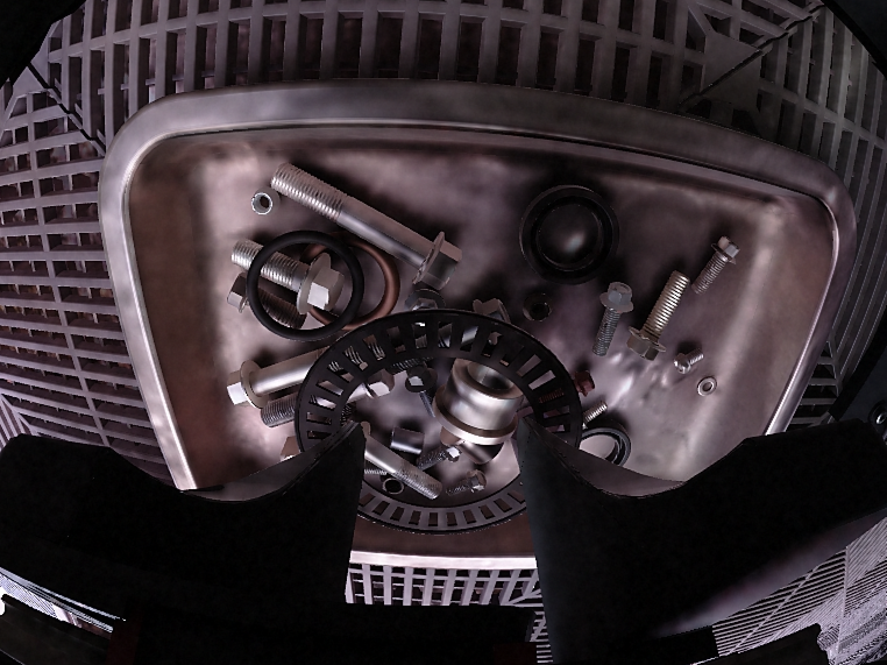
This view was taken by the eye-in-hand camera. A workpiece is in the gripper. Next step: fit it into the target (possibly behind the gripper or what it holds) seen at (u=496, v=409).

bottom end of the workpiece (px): (438, 440)
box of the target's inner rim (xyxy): [114, 142, 851, 541]
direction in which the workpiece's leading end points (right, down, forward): [0.01, -0.45, 0.89]
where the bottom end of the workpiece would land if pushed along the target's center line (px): (438, 432)
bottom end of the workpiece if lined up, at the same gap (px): (497, 417)

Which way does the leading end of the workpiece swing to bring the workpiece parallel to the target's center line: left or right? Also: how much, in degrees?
0 degrees

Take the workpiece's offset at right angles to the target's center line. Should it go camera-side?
Yes.

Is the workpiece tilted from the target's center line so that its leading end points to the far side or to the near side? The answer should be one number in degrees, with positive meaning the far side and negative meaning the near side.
+1

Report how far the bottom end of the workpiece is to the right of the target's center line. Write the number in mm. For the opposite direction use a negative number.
-19.5
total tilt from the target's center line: 1 degree
